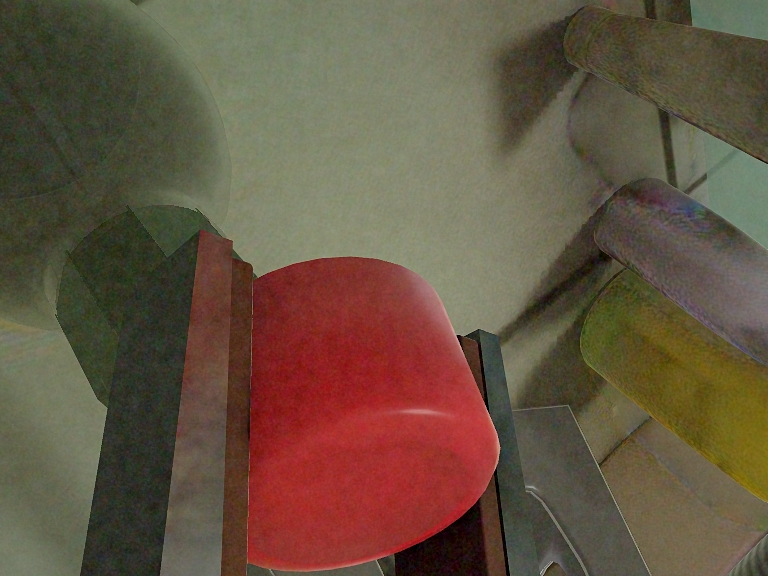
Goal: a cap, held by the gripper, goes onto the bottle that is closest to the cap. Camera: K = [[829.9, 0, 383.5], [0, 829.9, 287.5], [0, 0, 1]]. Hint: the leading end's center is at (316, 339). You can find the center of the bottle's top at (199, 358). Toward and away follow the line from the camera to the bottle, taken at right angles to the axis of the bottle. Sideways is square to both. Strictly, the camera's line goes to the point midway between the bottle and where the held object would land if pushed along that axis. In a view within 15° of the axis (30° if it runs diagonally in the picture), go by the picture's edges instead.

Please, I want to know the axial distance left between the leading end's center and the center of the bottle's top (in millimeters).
10
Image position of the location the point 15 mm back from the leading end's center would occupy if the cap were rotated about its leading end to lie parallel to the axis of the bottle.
(382, 413)
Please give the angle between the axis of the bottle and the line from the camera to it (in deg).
42.1
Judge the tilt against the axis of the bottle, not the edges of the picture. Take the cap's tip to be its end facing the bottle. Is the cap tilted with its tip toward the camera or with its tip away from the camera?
It's tilted 3.9° with its tip toward the camera.
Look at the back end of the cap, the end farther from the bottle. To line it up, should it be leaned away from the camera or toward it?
Toward it
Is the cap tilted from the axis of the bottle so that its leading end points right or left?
Right
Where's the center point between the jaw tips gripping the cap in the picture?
(327, 324)
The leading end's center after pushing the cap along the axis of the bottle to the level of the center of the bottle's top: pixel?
(278, 296)
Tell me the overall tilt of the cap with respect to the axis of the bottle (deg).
20.4
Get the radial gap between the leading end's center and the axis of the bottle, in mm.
13
